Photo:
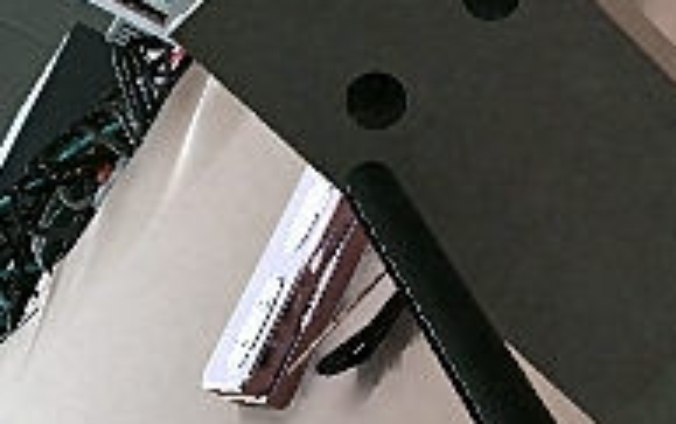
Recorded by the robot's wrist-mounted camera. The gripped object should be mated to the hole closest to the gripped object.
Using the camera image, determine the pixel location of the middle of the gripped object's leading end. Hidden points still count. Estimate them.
x=370, y=187
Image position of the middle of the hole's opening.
x=376, y=101
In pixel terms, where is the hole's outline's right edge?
x=407, y=98
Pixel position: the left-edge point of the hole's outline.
x=345, y=103
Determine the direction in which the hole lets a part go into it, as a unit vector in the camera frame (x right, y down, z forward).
[-0.20, -0.34, 0.92]
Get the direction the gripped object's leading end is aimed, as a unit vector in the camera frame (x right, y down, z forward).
[-0.38, -0.36, 0.86]
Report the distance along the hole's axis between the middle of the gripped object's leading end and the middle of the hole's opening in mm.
26.3 mm
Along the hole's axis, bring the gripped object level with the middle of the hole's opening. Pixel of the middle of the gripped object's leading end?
x=365, y=113
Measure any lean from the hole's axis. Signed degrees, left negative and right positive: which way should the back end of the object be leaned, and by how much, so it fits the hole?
-10°
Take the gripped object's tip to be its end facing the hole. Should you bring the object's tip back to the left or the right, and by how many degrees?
The right, 10°
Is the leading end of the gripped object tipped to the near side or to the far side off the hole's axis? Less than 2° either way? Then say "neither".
near side
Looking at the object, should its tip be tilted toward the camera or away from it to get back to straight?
away
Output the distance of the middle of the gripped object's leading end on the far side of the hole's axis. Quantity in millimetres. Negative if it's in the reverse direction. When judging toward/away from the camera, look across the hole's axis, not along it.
1.4
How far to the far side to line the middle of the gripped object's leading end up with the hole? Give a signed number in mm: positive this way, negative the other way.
-1.4
